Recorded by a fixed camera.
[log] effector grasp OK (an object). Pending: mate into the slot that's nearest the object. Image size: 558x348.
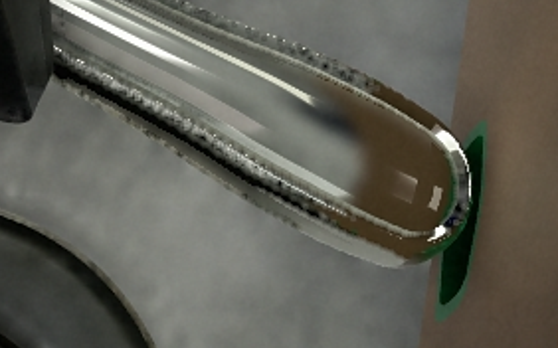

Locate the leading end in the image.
(459, 214)
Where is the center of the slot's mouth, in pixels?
(461, 217)
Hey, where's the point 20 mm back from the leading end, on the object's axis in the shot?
(318, 143)
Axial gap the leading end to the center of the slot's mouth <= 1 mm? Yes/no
Yes
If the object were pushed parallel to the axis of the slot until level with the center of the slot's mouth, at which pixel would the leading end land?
(463, 216)
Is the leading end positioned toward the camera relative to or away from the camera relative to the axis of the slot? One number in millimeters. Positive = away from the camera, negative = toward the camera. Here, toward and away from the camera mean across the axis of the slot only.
-0.6
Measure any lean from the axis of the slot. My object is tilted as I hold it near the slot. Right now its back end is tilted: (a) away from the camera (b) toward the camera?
b
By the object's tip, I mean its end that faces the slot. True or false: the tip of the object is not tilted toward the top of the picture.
True
